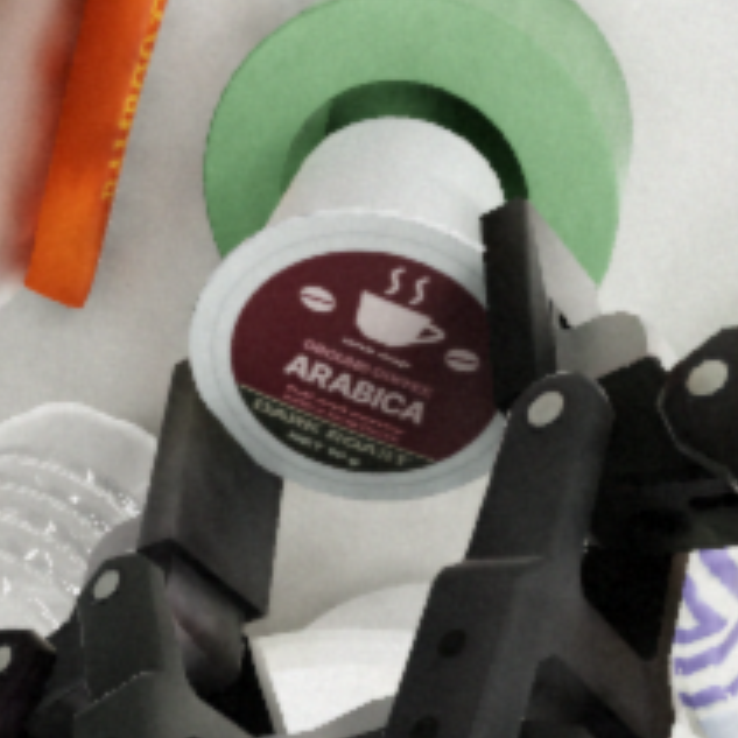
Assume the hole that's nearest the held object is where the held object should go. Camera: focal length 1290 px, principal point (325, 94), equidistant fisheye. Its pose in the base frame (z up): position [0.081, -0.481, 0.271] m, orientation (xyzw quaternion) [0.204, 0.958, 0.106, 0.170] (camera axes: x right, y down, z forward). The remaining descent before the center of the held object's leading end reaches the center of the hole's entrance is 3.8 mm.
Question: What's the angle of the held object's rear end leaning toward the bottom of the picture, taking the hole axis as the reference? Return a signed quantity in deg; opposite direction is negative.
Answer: 8

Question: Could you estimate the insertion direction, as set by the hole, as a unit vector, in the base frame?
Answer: [0.00, 0.00, -1.00]

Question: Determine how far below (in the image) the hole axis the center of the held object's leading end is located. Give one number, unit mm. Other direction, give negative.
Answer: 0.0

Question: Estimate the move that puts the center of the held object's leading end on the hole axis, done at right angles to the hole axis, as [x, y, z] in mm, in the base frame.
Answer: [0.1, -0.1, 0.0]

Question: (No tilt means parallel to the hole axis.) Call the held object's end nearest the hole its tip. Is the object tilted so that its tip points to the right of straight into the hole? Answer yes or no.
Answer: no

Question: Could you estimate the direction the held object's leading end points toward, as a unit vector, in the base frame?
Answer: [0.07, -0.19, -0.98]

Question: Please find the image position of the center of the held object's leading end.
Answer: (398, 211)

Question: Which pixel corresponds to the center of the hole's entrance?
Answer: (402, 203)

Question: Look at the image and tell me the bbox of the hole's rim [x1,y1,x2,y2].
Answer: [281, 80, 529, 318]

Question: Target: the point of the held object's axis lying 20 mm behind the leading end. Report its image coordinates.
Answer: (386, 275)

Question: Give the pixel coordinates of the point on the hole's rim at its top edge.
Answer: (405, 80)

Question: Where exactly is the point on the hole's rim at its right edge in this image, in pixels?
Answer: (529, 215)

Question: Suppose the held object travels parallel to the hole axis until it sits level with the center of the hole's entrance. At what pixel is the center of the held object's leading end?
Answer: (403, 203)

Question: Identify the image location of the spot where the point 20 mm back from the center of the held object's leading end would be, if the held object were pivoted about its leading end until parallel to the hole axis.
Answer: (368, 257)

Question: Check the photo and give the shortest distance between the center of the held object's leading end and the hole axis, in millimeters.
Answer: 0.1 mm
